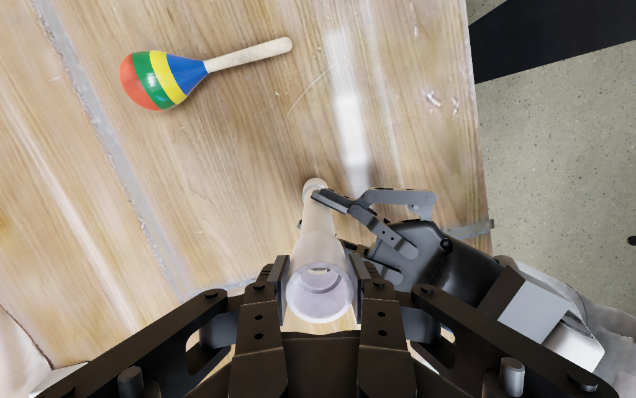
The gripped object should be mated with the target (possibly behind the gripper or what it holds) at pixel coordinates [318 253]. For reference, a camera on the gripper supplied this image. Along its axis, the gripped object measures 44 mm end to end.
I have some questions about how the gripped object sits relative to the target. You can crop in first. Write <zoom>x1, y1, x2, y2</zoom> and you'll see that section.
<zoom>270, 200, 370, 300</zoom>
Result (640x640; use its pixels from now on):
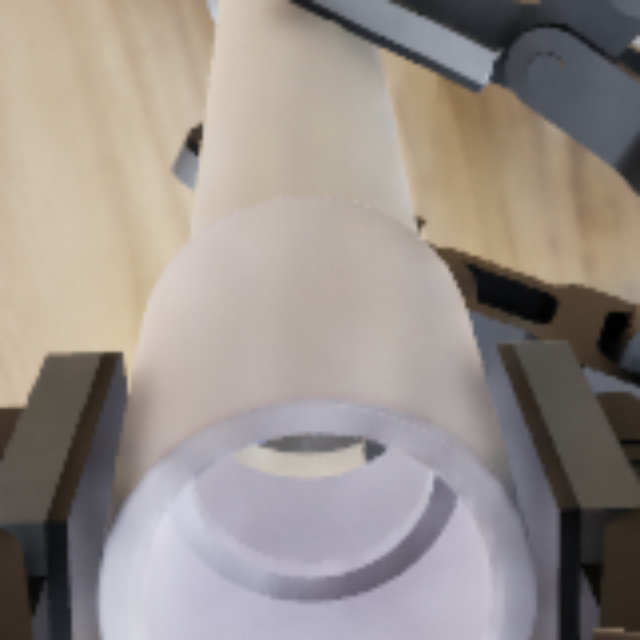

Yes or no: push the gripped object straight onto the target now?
Yes. It's lined up and straight, so slide it straight on.

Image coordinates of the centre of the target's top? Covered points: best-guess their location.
(307, 339)

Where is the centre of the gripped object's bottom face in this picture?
(305, 351)

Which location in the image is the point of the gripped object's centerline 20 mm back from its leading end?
(310, 448)

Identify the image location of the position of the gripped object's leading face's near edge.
(300, 193)

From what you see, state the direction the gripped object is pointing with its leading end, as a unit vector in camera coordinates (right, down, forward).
[-0.02, -0.23, 0.97]

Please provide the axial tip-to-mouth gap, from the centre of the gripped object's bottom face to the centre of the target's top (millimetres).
2.3

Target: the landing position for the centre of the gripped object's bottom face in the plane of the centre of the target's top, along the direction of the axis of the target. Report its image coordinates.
(305, 340)
